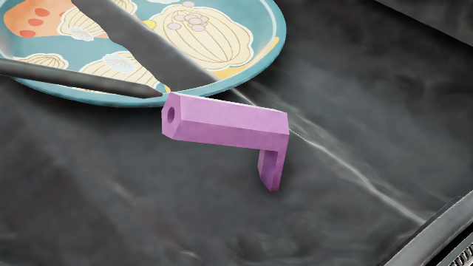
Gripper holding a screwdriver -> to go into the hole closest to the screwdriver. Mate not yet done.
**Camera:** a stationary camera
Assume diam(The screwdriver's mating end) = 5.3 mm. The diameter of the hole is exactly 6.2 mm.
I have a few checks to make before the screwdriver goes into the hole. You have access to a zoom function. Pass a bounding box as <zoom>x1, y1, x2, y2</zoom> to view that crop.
<zoom>110, 60, 210, 160</zoom>
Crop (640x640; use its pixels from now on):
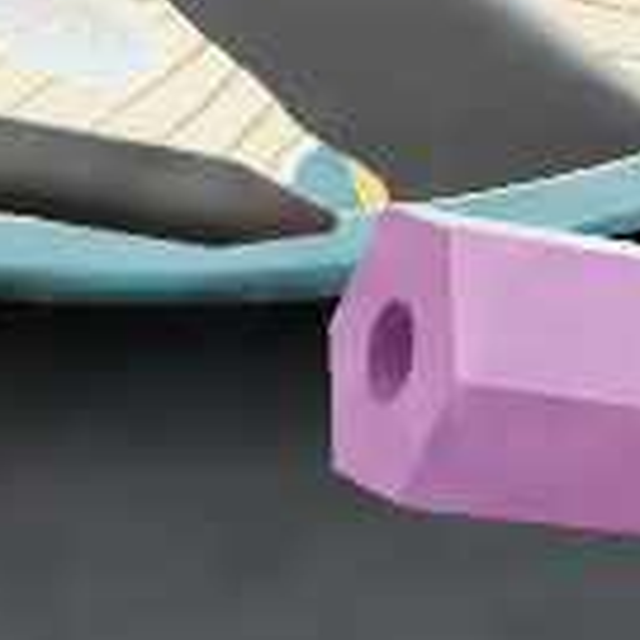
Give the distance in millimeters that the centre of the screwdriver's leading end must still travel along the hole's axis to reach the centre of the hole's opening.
3.3 mm
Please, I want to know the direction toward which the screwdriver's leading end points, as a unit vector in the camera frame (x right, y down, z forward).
[0.80, 0.11, 0.60]
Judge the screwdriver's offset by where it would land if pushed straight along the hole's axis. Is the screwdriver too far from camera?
Yes
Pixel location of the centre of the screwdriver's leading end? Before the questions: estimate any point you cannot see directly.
(331, 221)
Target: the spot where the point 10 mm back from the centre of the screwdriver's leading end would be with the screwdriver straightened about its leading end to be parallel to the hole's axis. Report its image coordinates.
(165, 194)
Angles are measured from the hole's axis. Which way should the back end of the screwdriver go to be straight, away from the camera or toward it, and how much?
Away from the camera, 4 degrees.
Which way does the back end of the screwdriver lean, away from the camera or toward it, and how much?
Toward the camera, 4 degrees.
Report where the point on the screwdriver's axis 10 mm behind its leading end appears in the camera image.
(171, 193)
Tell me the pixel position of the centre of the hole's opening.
(390, 351)
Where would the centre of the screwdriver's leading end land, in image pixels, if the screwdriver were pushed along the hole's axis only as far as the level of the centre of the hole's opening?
(384, 230)
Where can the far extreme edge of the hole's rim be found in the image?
(368, 347)
